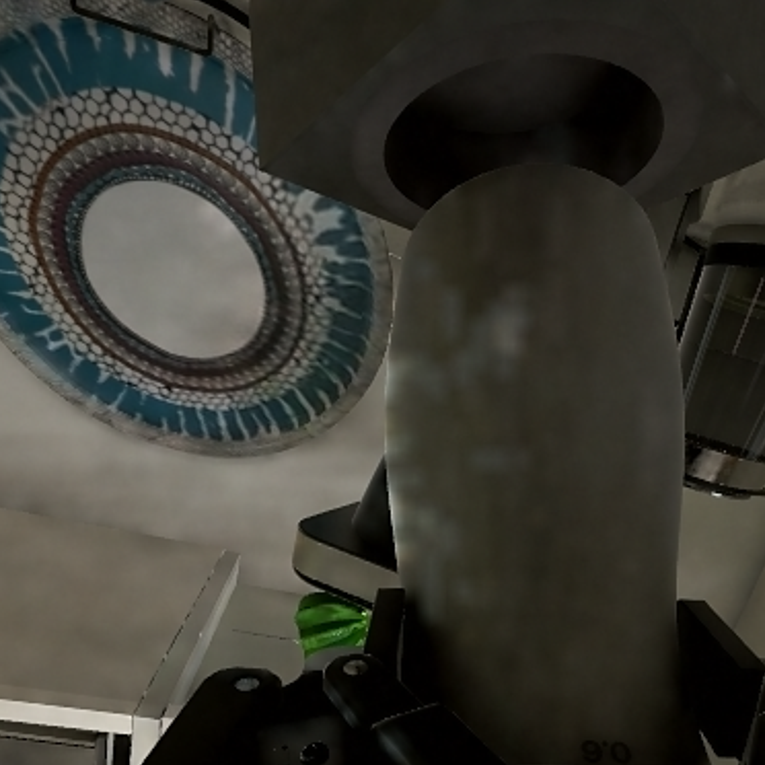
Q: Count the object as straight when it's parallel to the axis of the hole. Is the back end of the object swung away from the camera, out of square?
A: No
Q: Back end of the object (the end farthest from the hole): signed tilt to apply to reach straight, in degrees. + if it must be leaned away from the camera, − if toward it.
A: 24.3°
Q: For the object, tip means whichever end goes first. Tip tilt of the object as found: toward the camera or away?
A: As found, the tip is tilted 24.3° away from the camera.
